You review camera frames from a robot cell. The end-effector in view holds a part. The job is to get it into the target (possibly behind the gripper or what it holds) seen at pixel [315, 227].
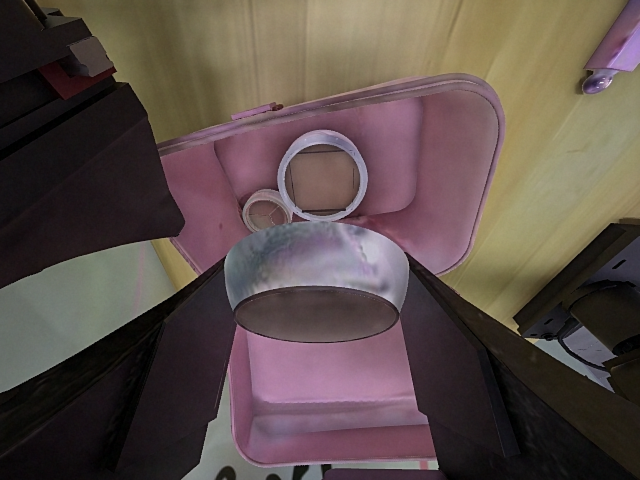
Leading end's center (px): [316, 281]
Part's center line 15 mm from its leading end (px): [316, 316]
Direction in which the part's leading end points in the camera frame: [0.01, -0.79, 0.62]
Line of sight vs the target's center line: 34°
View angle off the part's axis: 63°
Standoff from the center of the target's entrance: 43.2 mm
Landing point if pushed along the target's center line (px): [319, 226]
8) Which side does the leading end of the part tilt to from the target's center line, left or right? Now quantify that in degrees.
Left, 2°
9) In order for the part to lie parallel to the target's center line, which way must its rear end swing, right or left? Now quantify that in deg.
Left, 2°
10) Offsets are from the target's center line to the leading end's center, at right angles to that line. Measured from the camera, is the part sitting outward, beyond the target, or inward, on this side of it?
Inward
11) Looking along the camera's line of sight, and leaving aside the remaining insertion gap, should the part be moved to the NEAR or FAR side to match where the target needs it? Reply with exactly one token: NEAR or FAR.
FAR
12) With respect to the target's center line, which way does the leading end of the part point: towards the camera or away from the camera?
Towards
